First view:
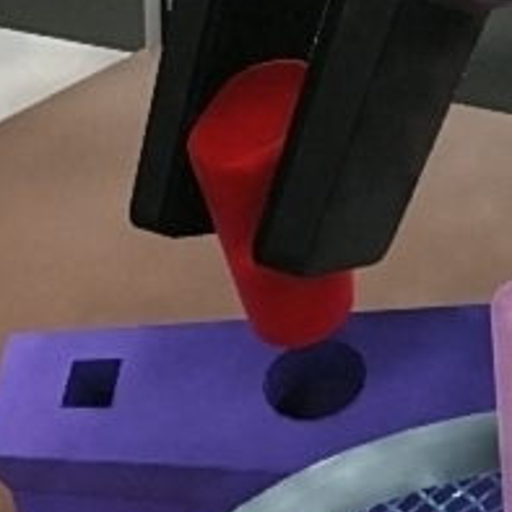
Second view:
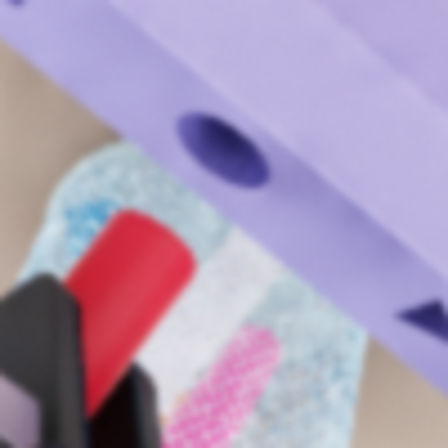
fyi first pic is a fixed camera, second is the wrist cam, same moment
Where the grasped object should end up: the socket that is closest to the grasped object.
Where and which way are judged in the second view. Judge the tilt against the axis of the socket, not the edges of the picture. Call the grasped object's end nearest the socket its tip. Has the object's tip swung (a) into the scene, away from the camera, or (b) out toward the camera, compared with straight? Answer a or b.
b
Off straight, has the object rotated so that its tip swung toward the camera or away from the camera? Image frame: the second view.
Toward the camera
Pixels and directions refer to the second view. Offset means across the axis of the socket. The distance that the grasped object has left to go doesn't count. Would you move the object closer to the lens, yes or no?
No
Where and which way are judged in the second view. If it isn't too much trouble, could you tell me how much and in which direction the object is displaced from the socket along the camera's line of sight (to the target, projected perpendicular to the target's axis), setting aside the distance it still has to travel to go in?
2 mm toward the camera
